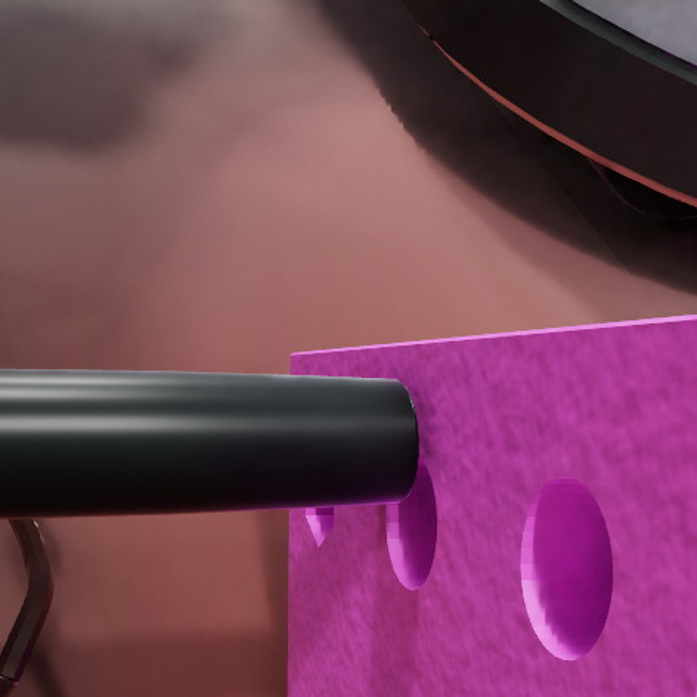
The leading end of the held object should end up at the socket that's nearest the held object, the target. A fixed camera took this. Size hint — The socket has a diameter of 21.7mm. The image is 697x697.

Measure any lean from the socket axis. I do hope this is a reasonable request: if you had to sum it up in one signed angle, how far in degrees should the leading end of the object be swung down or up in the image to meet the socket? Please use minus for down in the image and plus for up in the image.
-2.0°
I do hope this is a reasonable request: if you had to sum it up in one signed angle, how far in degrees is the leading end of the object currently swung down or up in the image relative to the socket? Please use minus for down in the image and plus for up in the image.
+2.0°
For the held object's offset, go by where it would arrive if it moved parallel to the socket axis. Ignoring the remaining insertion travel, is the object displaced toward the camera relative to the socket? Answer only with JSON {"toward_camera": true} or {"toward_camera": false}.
{"toward_camera": false}
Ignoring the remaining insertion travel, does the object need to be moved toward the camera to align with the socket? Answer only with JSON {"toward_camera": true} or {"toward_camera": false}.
{"toward_camera": true}
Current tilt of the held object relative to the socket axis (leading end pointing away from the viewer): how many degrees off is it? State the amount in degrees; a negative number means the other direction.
-2.5
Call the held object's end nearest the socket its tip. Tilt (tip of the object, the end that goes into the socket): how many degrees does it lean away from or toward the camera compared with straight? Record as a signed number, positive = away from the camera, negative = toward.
-2.5°
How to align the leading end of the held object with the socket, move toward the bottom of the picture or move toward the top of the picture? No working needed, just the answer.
Down
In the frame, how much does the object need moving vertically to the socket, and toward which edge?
12.7 mm, toward the bottom edge
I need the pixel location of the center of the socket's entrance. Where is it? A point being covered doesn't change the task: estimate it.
(410, 521)
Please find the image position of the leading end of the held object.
(399, 441)
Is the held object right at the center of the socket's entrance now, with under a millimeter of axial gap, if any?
Yes
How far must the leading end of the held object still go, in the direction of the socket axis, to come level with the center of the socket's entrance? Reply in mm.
0.7 mm
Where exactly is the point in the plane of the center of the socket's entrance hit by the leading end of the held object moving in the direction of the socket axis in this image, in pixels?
(403, 441)
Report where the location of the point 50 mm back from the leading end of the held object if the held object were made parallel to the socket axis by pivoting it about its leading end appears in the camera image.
(50, 430)
